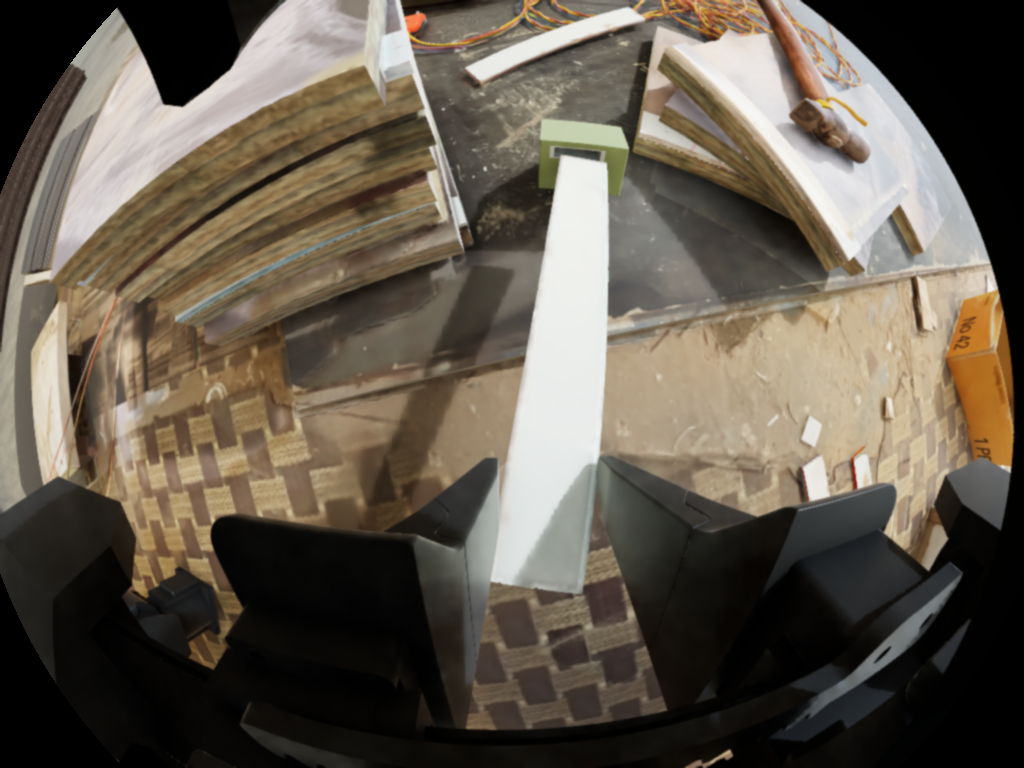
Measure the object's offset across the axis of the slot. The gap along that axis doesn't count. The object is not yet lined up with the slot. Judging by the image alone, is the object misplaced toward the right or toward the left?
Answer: Toward the right
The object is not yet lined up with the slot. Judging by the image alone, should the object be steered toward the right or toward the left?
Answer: Toward the left
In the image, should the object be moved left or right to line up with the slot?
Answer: Left
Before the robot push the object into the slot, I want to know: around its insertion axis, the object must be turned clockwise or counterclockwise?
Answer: Counterclockwise
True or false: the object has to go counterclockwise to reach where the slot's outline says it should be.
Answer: True.
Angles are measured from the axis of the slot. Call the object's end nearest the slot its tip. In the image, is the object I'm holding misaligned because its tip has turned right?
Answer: Yes
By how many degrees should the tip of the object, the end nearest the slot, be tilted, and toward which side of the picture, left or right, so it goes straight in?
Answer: 5° to the left
